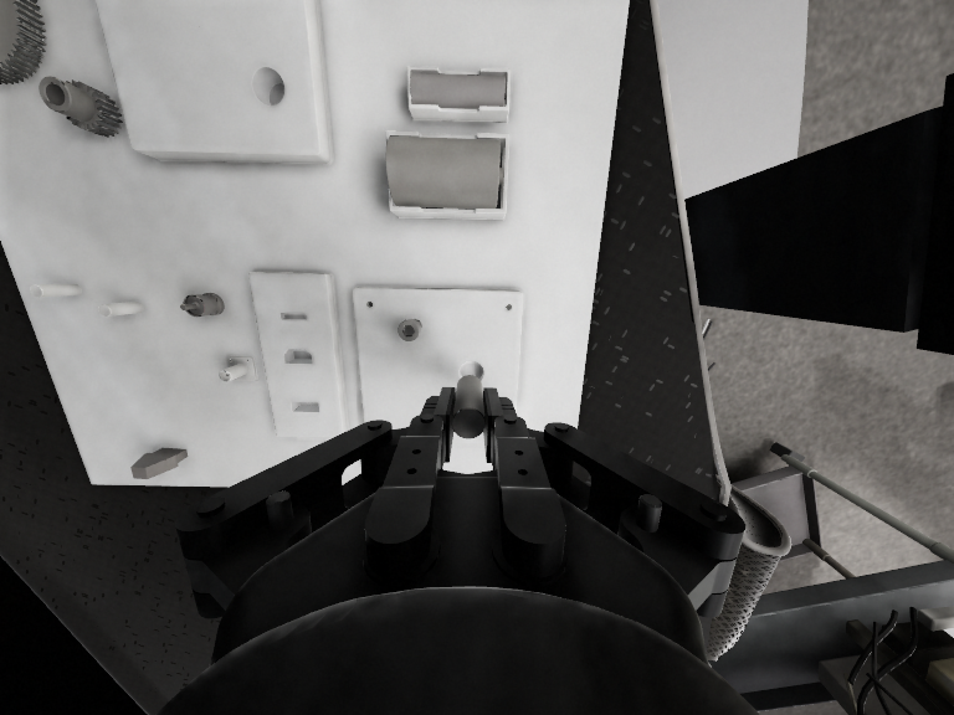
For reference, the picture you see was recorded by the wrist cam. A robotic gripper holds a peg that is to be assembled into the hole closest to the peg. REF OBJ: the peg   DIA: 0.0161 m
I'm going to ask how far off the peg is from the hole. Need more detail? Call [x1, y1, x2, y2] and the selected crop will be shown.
[400, 320, 530, 450]
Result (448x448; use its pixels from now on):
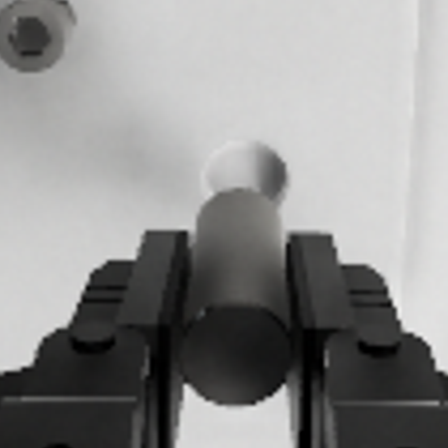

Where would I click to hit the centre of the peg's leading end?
[239, 229]

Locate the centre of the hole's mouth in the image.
[244, 181]

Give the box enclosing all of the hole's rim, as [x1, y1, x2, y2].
[202, 140, 287, 221]

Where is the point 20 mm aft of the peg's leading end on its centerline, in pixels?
[238, 272]

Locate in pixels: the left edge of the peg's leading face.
[194, 226]

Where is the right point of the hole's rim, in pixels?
[288, 184]

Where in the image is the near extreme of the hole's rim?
[247, 139]

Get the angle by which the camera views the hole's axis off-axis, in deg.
18

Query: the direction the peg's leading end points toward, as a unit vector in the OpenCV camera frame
[-0.01, -0.26, 0.97]

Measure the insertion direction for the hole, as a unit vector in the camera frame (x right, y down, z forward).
[0.00, -0.27, 0.96]

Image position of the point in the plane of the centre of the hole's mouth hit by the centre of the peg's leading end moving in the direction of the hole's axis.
[241, 192]

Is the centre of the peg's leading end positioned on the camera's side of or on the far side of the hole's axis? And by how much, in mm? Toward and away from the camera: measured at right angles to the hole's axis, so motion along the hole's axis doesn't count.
2.4 mm to the far side

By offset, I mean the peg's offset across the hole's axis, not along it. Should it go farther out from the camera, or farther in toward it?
Farther in toward the camera, 2.4 mm.

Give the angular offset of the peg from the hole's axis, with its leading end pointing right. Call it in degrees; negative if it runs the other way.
-1

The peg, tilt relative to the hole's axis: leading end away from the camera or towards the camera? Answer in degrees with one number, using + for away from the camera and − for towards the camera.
0
